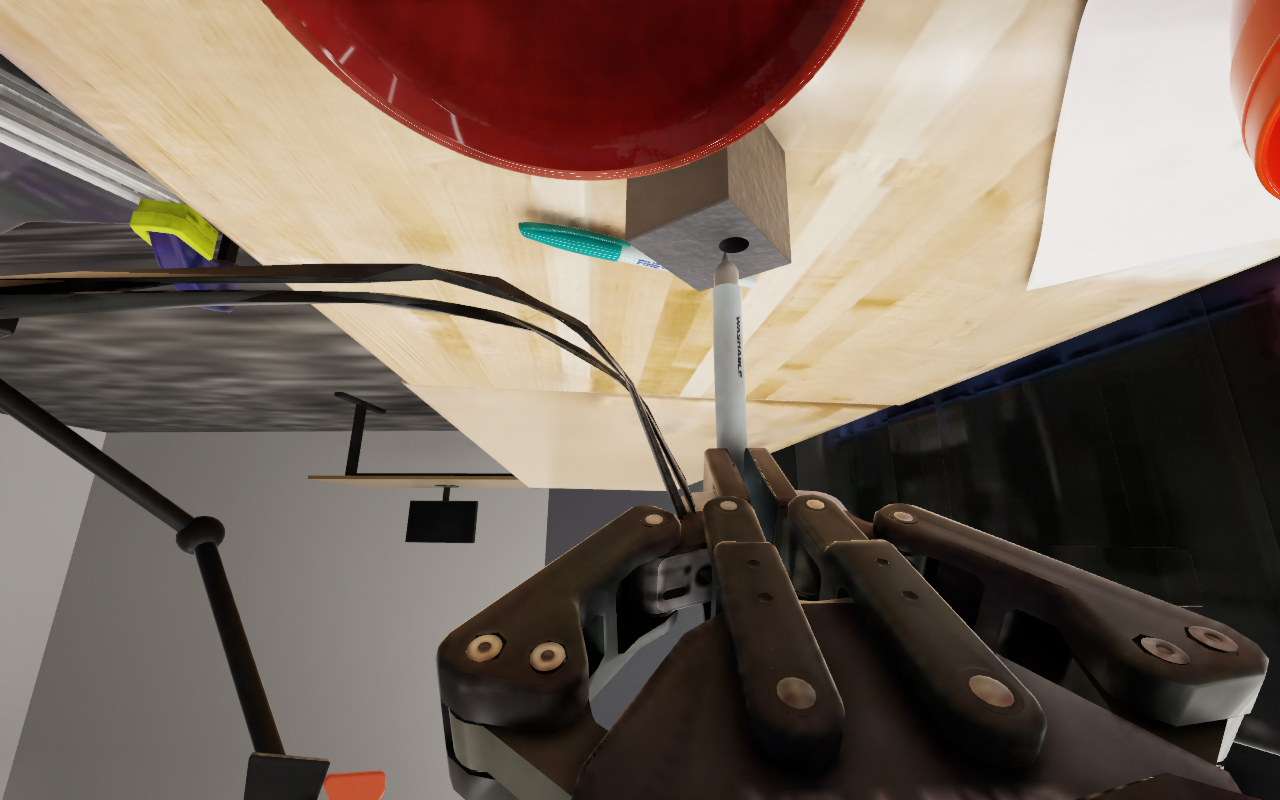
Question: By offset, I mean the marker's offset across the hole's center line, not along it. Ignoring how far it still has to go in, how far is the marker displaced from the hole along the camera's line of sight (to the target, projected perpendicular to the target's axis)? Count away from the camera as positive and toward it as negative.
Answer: -2.0 mm
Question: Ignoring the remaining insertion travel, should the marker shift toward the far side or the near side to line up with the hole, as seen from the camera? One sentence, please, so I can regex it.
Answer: It should shift toward the far side.
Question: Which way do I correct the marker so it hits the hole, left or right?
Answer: right
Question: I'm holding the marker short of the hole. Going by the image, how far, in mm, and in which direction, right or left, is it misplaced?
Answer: 3.2 mm, left
